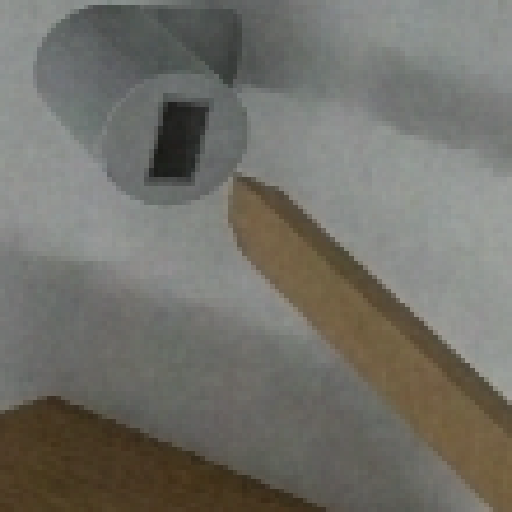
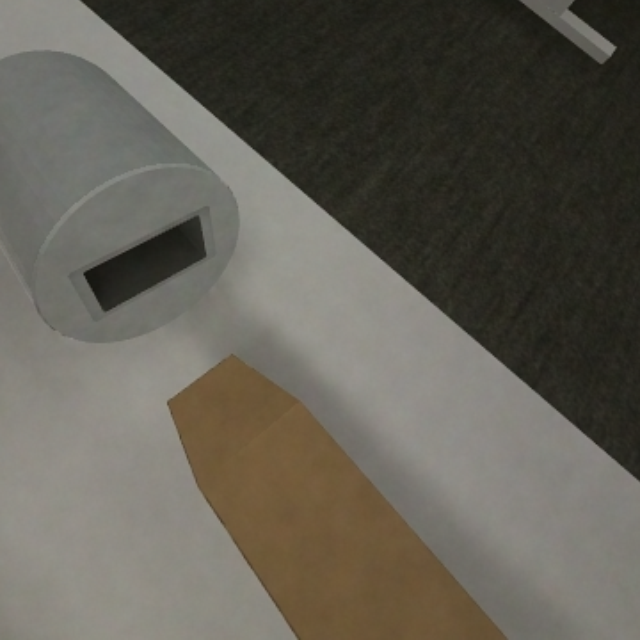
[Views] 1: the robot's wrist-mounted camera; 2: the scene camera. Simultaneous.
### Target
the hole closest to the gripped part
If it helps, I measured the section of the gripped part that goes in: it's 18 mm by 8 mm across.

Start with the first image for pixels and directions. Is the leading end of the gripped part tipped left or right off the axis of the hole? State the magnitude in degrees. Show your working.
Leading end at (234, 195)
50 mm back along its center line: (337, 296)
If it were straight, that would be at (335, 298)
The difference has a component of 2.5 px right
At about 4.36 px/mm, that's 2.5 / 4.36 = 0.6 mm
Its tail end leans asin(0.6 / 50) = 1° that way, so its leading end points left
Final answer: Left, 1°
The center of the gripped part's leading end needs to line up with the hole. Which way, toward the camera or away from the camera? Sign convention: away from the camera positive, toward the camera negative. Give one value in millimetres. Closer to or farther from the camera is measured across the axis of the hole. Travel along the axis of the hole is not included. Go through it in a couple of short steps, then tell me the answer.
The first image: leading end at (234, 195), hole at (179, 141)
The second image: leading end at (201, 379), hole at (151, 263)
Let g be the gap along the axis, d the offset away from the first image's camera, and s the offset to the right in the first image
s ≈ 0.3 mm
In the first image it looks 18.0 mm out along the axis: 0.58 g + 0.81 d = 18.0
In the second image it looks -5.3 mm across the axis (right is positive): -0.8 d + 0.6 s = -5.3
Solving: g = 21.5 mm, d = 6.8 mm
Final answer: -6.8
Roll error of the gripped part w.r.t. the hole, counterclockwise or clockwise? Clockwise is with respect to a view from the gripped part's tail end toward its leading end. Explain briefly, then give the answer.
Across its leading end, its midline runs from (230, 218) to (237, 172)
Matched to the hole, that would run from (228, 218) to (239, 172)
So it's rolled about 5° counterclockwise
Final answer: Counterclockwise
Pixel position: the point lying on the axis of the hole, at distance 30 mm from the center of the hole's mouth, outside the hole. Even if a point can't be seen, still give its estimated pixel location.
(233, 196)
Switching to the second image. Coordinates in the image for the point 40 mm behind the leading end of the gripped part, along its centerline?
(384, 620)
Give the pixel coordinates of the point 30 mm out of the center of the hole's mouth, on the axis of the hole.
(253, 389)
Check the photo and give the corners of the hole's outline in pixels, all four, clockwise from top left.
(82, 272), (199, 214), (206, 256), (104, 313)
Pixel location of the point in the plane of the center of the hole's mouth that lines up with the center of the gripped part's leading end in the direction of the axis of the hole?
(137, 294)
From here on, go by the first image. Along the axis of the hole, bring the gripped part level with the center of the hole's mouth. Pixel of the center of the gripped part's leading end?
(196, 157)
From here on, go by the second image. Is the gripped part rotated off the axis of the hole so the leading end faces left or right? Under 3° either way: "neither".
neither
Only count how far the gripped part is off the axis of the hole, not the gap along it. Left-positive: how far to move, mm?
-5.1 mm
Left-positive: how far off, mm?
5.1 mm
